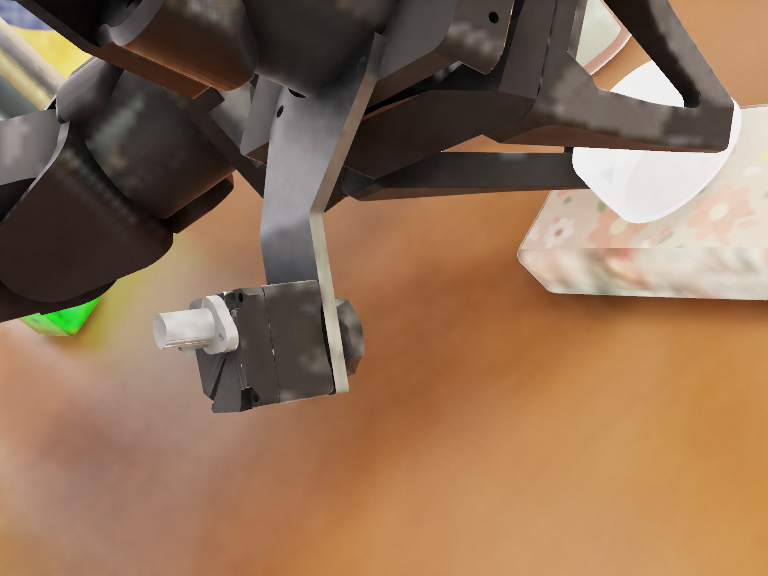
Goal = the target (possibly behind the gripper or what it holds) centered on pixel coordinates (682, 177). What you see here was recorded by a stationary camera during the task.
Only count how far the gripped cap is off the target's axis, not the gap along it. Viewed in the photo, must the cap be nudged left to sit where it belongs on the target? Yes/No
Yes

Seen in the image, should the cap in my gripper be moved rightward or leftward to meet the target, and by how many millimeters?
Leftward, 2.0 mm

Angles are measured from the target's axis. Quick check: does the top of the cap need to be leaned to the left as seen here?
No.

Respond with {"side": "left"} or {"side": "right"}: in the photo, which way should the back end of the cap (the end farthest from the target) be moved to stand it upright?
{"side": "right"}

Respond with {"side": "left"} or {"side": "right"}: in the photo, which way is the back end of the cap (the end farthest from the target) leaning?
{"side": "left"}

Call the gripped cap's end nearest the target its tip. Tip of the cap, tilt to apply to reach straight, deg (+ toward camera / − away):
-6°

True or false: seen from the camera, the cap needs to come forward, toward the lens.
True

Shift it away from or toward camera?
Toward
